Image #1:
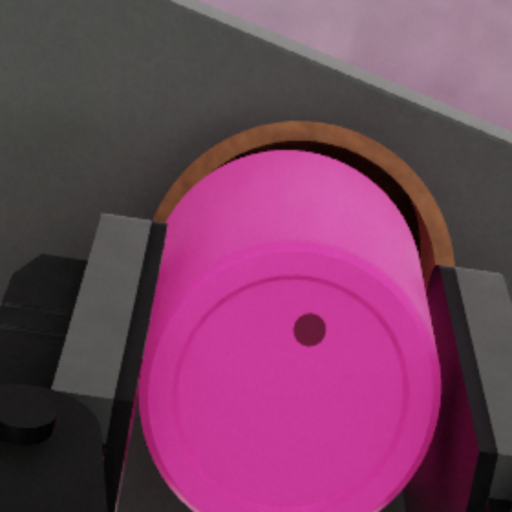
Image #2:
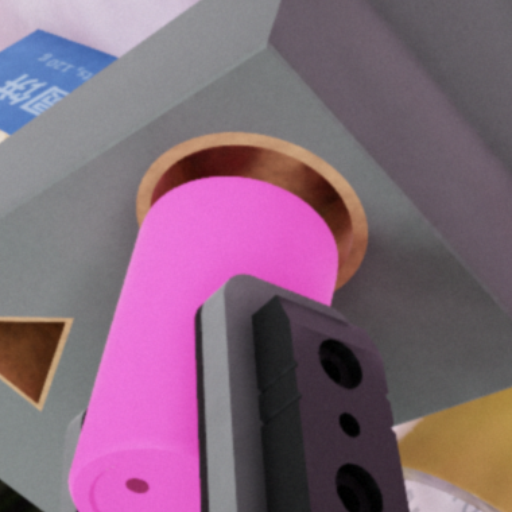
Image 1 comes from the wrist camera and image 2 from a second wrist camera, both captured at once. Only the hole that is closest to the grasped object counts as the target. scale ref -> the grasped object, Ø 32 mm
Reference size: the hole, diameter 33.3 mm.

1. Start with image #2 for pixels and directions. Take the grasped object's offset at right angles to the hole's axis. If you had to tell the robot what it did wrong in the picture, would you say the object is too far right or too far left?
I'd say it's too far left.
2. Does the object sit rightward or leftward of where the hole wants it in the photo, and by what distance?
Leftward, 0.6 mm
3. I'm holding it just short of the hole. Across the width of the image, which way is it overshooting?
To the left.
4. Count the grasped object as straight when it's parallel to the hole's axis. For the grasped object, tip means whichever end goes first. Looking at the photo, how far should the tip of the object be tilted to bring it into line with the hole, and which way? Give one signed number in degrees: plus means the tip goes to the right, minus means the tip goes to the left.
2°
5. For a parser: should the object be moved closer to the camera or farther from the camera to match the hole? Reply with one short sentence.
It should be moved closer to the camera.
